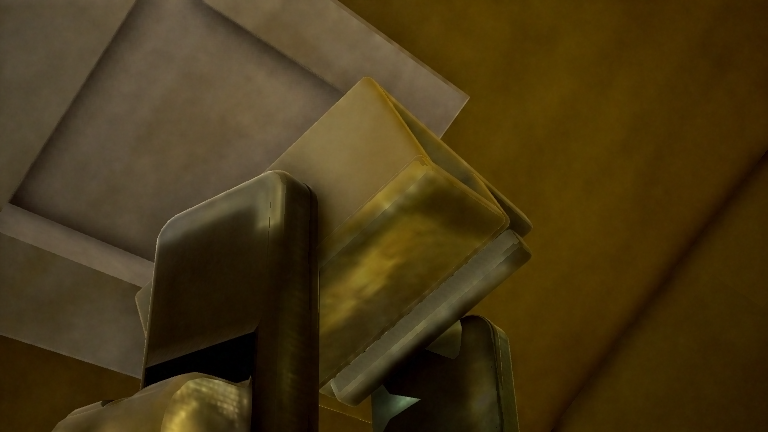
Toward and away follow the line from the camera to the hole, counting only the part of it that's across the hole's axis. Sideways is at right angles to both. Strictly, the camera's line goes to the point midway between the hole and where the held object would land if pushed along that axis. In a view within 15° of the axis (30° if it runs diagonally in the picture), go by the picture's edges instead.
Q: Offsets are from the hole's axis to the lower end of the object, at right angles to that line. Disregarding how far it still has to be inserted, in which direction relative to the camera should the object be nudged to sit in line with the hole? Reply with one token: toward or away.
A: toward

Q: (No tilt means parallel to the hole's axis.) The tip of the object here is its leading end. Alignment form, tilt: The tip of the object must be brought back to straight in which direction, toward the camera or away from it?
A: The tip must be brought back 9° away from the camera.

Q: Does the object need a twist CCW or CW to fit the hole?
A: It needs a 7° twist CCW.

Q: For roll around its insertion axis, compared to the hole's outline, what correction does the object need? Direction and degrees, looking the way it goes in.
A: Counterclockwise 7°

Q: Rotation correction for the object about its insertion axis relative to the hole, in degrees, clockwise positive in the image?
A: -7

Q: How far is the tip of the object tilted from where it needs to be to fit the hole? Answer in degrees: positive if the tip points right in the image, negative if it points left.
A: +7°

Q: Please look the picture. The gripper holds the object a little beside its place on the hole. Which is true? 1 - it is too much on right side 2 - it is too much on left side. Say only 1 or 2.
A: 1
